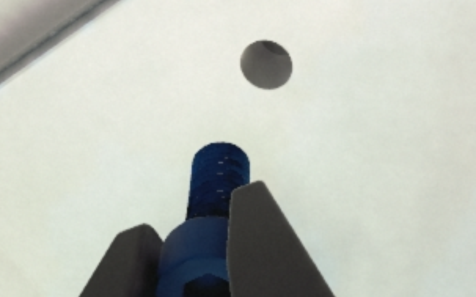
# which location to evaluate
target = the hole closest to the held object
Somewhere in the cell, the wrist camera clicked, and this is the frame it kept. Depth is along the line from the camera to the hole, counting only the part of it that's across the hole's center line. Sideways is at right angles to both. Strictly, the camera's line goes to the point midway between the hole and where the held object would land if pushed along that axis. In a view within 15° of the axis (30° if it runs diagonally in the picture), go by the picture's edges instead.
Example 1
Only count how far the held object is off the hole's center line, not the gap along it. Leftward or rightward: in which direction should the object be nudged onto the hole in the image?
Leftward

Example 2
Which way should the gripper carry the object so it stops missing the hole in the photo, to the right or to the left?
It should carry it to the left.

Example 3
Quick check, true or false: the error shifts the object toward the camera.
True

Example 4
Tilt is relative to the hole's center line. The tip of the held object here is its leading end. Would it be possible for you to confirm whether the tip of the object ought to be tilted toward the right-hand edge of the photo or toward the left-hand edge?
It ought to be tilted toward the right-hand edge.
